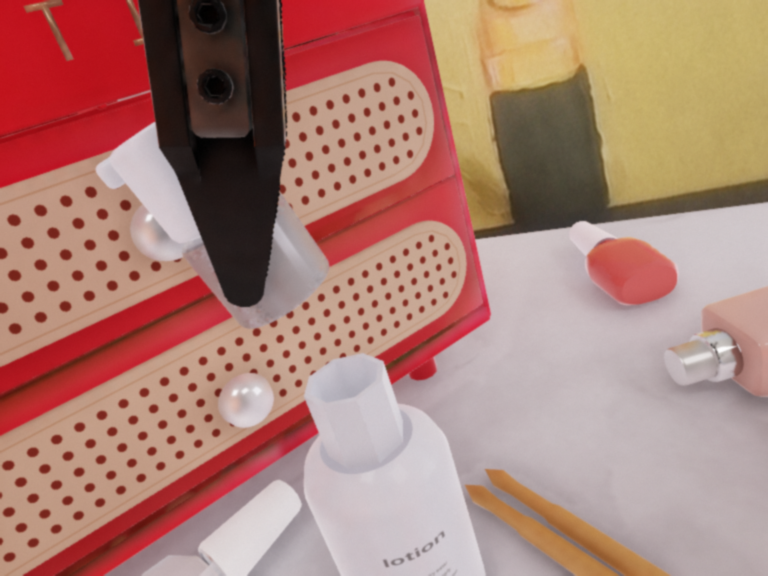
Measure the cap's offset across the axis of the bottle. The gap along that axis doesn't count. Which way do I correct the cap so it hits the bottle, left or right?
right

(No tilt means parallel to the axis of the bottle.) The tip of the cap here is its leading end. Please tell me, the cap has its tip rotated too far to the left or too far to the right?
Too far to the right.

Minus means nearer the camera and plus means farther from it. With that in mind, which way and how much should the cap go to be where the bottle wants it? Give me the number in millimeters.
-9 mm

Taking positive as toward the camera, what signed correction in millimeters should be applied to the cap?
+9 mm

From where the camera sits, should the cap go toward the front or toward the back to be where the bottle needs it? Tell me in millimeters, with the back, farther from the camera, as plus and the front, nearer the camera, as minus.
-9 mm
